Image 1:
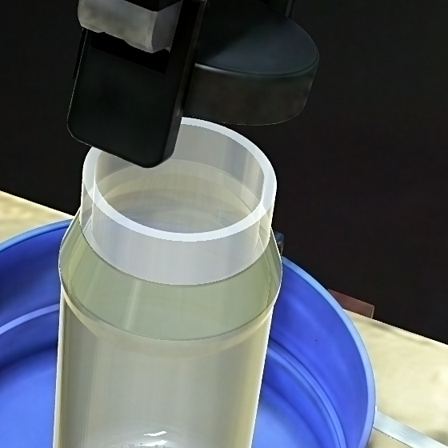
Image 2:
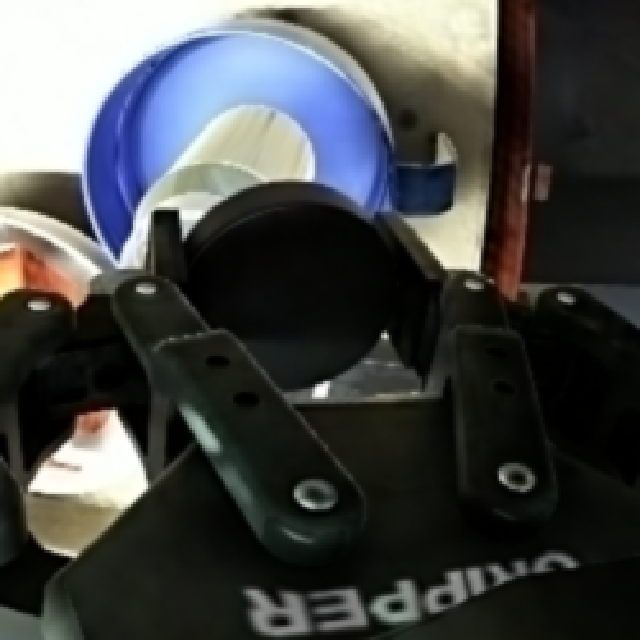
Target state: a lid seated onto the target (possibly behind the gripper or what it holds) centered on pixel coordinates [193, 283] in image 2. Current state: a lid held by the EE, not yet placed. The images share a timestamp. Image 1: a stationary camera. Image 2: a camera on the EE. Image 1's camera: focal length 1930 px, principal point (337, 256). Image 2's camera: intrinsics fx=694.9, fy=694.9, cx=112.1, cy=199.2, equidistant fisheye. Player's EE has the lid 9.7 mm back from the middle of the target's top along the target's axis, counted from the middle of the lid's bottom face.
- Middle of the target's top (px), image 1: (180, 176)
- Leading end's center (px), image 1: (193, 69)
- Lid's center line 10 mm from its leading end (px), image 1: (206, 27)
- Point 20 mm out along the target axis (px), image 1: (188, 100)
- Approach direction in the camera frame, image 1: [-0.13, 0.74, 0.66]
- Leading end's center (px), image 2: (281, 279)
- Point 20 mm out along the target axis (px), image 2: (172, 323)
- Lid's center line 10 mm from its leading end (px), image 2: (288, 304)
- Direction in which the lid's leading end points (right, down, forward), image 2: [0.05, -0.42, 0.90]
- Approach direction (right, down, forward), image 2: [0.34, -0.35, 0.87]
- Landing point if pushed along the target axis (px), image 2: (285, 261)
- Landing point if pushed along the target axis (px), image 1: (190, 105)
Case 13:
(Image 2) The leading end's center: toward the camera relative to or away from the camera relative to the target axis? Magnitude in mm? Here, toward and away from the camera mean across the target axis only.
Toward, 15.3 mm
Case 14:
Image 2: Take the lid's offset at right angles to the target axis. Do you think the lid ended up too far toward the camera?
Yes
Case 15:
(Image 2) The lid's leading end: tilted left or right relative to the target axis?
Left
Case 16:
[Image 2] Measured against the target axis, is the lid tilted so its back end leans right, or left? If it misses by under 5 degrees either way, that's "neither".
Right
